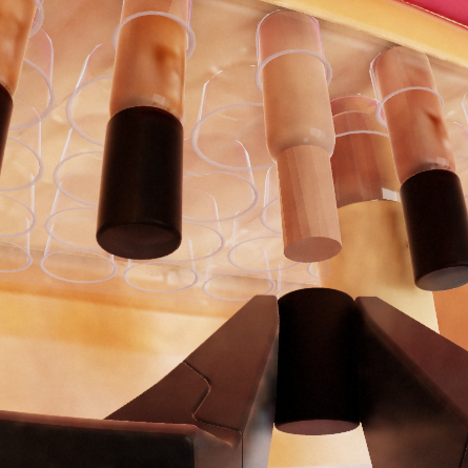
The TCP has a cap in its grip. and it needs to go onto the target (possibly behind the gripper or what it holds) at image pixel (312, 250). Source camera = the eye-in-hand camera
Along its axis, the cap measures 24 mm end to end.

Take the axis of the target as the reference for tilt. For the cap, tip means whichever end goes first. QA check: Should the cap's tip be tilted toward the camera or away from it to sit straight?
The tip should be tilted 3.1° toward the camera.
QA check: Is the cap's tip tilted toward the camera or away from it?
The tip is tilted 3.1° away from the camera.
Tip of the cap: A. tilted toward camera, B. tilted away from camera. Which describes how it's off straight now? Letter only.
B
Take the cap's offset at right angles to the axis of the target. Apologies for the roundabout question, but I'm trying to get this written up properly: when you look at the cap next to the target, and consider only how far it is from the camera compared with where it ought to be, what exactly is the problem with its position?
It's too far from the camera
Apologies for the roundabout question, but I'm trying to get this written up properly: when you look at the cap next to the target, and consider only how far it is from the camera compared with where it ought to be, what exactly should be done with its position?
Move it closer to the camera
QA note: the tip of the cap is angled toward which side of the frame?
Right
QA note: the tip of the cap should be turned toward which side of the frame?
Left
